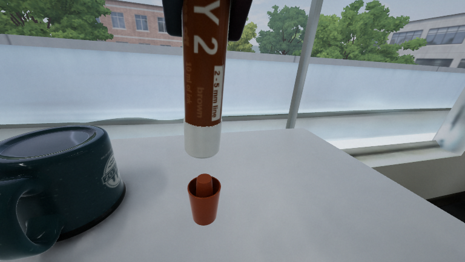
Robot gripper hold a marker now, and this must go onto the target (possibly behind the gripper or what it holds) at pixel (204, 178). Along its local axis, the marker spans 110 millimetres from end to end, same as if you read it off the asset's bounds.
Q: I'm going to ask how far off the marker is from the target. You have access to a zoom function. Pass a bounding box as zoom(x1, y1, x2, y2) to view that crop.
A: zoom(140, 80, 270, 210)
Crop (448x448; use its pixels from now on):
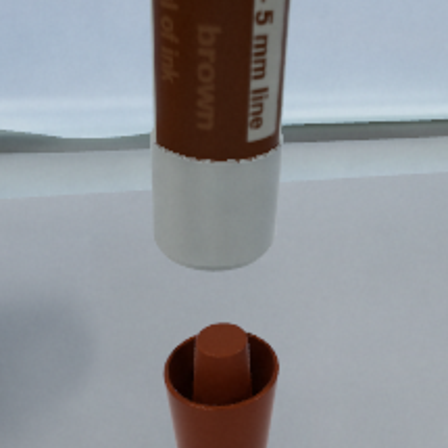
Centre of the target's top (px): (221, 338)
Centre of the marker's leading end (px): (215, 237)
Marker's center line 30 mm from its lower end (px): (219, 35)
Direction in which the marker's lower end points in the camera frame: [-0.10, 0.89, 0.45]
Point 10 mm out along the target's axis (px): (220, 285)
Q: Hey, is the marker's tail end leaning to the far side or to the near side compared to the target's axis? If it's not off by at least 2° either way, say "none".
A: Near side
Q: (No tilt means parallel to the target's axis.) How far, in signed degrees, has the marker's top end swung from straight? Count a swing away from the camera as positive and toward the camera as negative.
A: -4°
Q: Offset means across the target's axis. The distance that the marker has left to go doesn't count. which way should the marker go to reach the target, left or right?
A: right
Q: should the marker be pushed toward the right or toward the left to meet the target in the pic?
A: toward the right
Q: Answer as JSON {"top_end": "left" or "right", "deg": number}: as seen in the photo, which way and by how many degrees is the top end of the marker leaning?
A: {"top_end": "right", "deg": 2}
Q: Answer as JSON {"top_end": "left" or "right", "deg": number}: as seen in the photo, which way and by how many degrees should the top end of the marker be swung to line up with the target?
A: {"top_end": "left", "deg": 2}
